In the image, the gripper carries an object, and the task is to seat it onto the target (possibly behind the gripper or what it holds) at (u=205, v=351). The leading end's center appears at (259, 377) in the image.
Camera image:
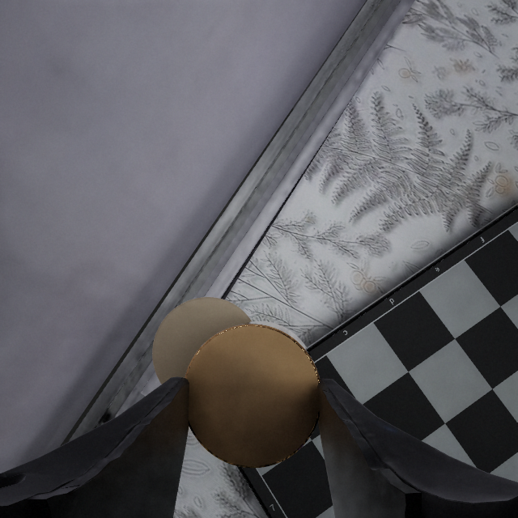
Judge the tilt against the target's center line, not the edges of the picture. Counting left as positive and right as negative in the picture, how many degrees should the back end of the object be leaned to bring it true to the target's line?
-2.6°

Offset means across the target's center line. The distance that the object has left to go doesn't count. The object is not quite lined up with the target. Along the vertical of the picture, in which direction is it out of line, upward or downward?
Downward

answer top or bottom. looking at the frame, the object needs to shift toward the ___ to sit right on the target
top

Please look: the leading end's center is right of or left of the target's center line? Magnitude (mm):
Right, 21 mm

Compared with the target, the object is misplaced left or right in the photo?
Right

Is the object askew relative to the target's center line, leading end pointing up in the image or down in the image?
Up

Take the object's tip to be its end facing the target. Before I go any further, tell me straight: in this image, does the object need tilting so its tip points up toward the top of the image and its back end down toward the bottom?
No

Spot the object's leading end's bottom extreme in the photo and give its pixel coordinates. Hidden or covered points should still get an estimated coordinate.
(259, 435)

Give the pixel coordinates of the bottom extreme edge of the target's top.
(204, 408)

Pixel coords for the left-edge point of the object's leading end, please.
(204, 376)

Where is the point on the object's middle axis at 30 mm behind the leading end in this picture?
(253, 391)

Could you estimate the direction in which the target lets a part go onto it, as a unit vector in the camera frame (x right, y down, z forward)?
[0.02, 0.20, 0.98]

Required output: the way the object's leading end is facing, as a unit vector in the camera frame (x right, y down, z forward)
[0.07, 0.11, 0.99]

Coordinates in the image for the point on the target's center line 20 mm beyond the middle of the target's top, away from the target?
(197, 351)

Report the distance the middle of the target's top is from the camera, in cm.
18.3 cm

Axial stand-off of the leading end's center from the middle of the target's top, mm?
Unclear when looking along the axis: about 0 to 15 mm. A side view would settle it.

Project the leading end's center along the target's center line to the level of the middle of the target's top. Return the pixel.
(259, 376)

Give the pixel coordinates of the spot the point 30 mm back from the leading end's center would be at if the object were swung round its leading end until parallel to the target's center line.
(257, 382)

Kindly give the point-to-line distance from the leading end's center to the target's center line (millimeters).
23 mm
